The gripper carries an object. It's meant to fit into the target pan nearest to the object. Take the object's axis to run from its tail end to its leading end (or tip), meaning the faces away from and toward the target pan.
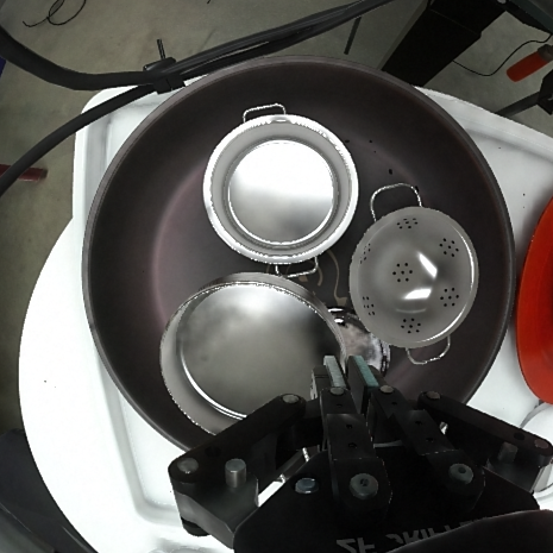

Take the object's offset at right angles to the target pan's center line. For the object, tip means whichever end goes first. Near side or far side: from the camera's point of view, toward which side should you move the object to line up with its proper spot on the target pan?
Near side
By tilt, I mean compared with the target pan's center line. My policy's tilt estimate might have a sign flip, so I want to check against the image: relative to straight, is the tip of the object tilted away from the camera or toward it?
The tip is tilted toward the camera.
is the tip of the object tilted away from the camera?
no
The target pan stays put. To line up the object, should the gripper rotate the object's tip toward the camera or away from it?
Rotate the tip 5° away from the camera.
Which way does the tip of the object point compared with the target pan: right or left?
Right
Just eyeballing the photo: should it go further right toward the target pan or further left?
It should go further right.
